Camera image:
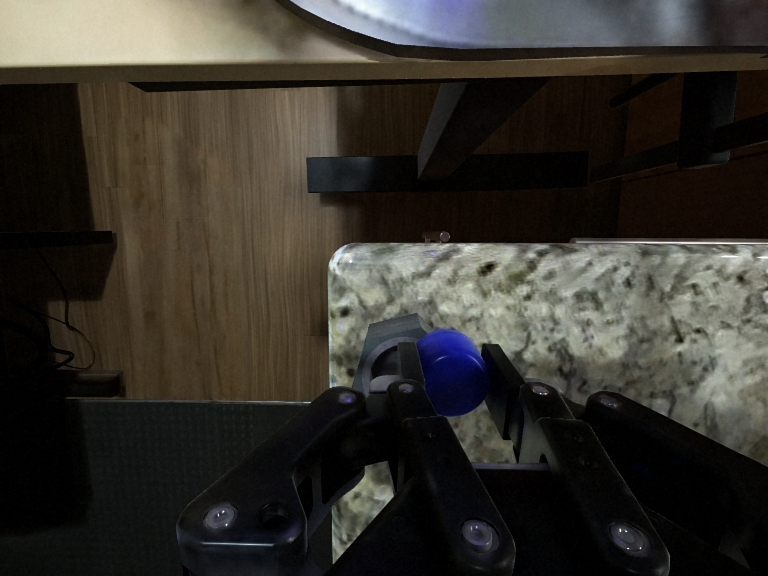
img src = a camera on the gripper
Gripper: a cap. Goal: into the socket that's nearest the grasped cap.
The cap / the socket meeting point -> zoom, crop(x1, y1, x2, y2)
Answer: crop(340, 260, 560, 480)
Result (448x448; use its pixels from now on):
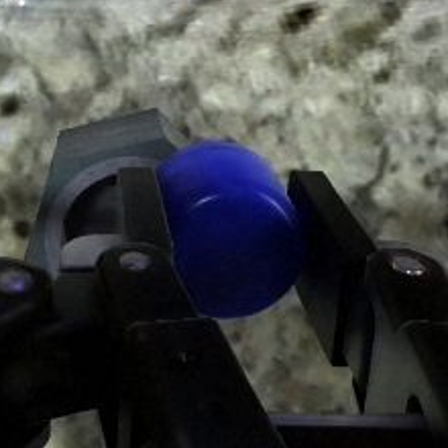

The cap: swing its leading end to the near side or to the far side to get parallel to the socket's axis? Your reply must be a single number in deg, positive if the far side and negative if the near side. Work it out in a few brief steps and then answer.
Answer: Leading end at (212, 206)
20 mm back along its center line: (229, 252)
If it were straight, that would be at (226, 240)
The difference has a component of 12.2 px to the far side
At about 4.97 px/mm, that's 12.2 / 4.97 = 2.5 mm
Its tail end leans asin(2.5 / 20) = 7° that way, so its leading end points to the near side
Answer: 7

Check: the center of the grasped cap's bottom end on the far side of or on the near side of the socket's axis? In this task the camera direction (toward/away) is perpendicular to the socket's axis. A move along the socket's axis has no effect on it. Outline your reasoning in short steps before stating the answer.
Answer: Leading end at (212, 206), socket at (132, 241)
Gap along the axis ≈ 3.6 mm
Pushed straight in, it lands at (209, 200)
Its miss has a component of 23.1 px to the near side
Scale that way ≈ 4.32 px/mm
Offset = 23.1 / 4.32 = 5.3 mm
Answer: near side
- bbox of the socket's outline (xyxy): [60, 171, 204, 309]
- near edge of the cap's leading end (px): (198, 142)
